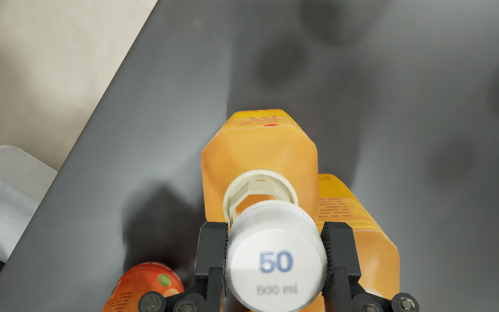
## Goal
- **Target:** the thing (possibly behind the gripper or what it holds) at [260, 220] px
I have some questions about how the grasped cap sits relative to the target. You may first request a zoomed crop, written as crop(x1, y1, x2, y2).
crop(190, 150, 340, 300)
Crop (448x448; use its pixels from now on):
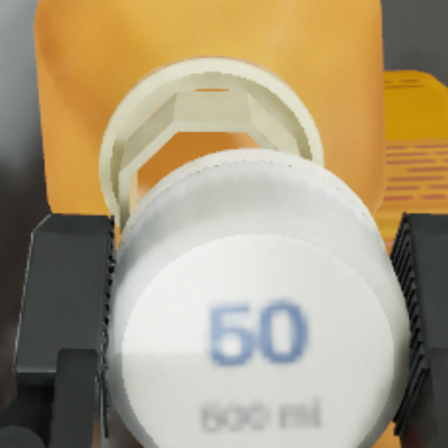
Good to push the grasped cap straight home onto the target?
No. Shift the grasped cap 4.5 mm left and 1.8 mm toward the camera. Then guide it straight on.
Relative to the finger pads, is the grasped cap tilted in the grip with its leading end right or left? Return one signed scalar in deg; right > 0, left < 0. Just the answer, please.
1
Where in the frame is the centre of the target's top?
[211, 210]
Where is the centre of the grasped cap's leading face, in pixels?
[250, 279]
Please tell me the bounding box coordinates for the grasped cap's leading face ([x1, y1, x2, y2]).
[113, 147, 387, 404]
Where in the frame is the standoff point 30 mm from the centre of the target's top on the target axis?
[211, 304]
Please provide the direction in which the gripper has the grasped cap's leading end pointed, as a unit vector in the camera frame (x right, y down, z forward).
[0.02, -0.19, 0.98]
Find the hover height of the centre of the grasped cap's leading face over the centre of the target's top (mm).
19.2 mm
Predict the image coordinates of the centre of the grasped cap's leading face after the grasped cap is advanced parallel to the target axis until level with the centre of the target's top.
[245, 222]
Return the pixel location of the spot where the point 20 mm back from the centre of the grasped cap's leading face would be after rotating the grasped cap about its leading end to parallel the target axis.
[256, 356]
